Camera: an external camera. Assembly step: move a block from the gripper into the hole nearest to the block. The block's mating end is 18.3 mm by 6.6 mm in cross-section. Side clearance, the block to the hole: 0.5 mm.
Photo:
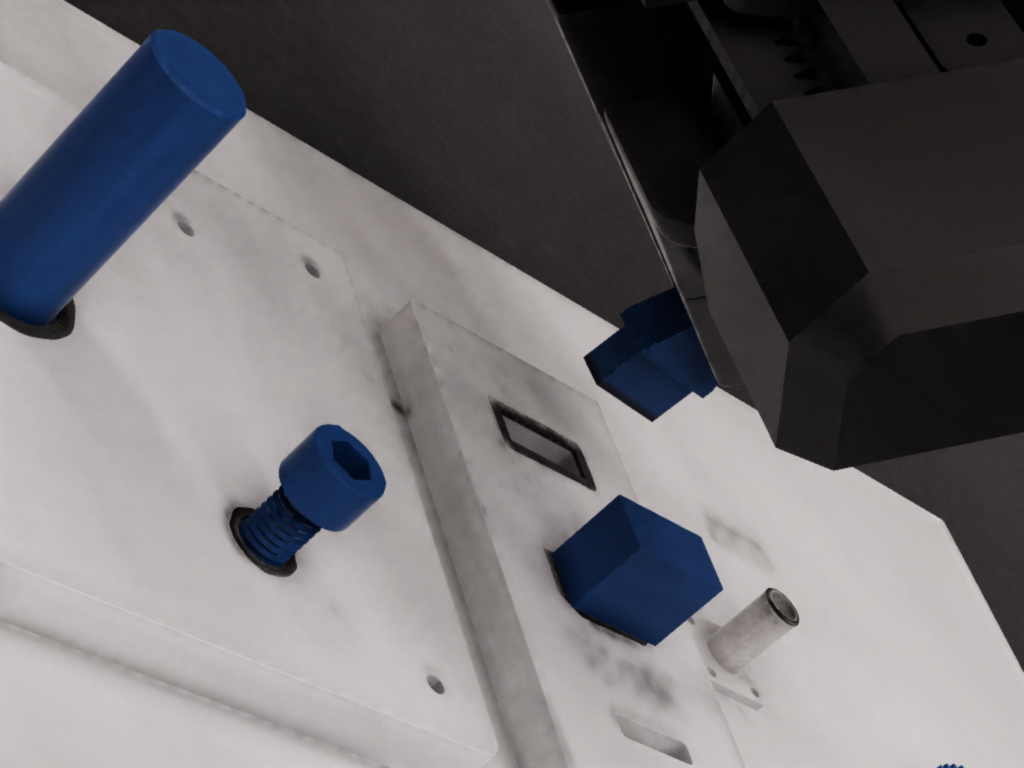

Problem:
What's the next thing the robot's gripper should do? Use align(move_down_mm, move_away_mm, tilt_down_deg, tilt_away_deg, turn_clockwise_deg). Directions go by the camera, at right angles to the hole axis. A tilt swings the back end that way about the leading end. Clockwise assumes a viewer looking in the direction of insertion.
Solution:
align(-1.6, -1.4, -5, -5, 7)

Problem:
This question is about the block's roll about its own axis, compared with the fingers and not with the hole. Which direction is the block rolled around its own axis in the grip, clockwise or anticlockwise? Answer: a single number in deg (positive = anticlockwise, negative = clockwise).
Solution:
+6
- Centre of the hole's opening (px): (543, 444)
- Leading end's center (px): (618, 390)
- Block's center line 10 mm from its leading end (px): (662, 356)
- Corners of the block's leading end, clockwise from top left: (582, 356), (638, 395), (652, 422), (596, 384)
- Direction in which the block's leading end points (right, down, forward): [-0.76, 0.59, 0.29]
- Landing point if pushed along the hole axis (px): (551, 449)
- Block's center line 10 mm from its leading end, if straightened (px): (658, 353)
